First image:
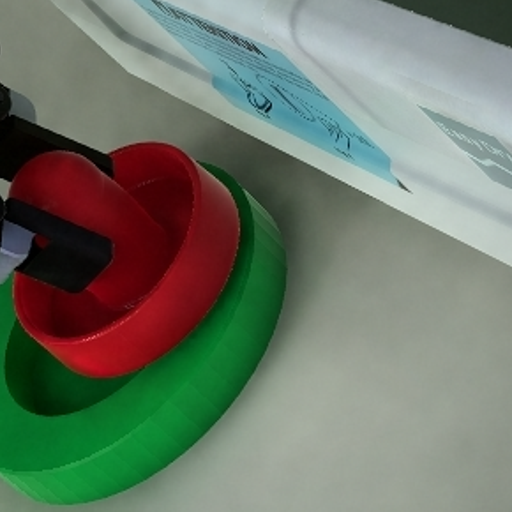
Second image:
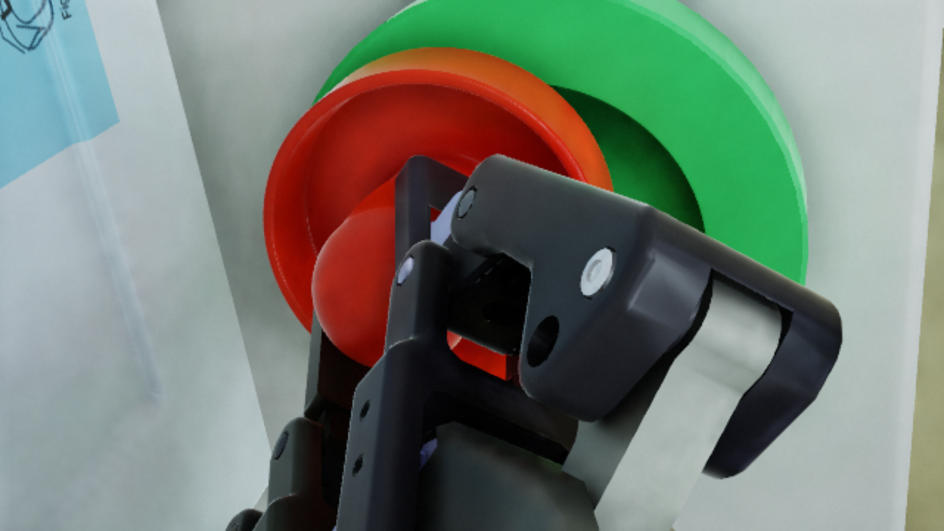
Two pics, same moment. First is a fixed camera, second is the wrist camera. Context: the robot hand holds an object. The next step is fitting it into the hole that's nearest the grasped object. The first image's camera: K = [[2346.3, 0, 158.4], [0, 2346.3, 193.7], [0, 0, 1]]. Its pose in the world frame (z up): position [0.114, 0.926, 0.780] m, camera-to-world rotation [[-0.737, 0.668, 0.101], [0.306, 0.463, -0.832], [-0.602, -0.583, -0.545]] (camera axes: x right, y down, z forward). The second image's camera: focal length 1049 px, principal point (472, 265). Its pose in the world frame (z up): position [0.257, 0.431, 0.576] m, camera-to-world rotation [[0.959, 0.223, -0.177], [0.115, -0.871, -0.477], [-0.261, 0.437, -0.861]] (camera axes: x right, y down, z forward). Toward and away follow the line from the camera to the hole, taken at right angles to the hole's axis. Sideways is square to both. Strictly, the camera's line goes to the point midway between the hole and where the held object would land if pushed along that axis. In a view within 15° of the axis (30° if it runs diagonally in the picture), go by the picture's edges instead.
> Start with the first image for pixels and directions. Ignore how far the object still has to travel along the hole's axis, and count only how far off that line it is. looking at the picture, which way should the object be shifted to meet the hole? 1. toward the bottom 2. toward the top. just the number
1
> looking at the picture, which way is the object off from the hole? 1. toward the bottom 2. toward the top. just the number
2
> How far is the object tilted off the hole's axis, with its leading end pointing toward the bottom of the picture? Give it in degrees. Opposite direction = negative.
-2
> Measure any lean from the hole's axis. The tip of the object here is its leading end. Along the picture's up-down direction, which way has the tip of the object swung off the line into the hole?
Upward
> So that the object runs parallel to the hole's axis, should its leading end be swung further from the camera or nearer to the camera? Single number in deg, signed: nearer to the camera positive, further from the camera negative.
3
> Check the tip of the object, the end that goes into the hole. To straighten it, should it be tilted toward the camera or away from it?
Toward the camera
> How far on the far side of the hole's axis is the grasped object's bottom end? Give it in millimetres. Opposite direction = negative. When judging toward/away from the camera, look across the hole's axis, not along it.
-9.2
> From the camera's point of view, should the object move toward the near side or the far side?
Toward the far side.
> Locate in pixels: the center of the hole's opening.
(99, 311)
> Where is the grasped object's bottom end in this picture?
(144, 274)
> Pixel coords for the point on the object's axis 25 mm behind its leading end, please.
(95, 233)
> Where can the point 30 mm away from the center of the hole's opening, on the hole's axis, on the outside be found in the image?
(39, 257)
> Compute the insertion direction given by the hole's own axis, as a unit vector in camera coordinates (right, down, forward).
[0.60, 0.58, 0.55]
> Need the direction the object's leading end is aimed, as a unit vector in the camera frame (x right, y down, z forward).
[0.60, 0.53, 0.60]
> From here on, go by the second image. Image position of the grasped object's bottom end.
(450, 211)
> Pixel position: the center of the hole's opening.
(532, 248)
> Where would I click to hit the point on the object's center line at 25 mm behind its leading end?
(420, 253)
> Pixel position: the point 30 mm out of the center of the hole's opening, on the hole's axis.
(501, 311)
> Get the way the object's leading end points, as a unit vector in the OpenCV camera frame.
[0.23, -0.39, 0.89]
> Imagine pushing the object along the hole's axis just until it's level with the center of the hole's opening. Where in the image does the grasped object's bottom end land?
(453, 206)
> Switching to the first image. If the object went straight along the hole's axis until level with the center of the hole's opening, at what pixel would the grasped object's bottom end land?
(150, 280)
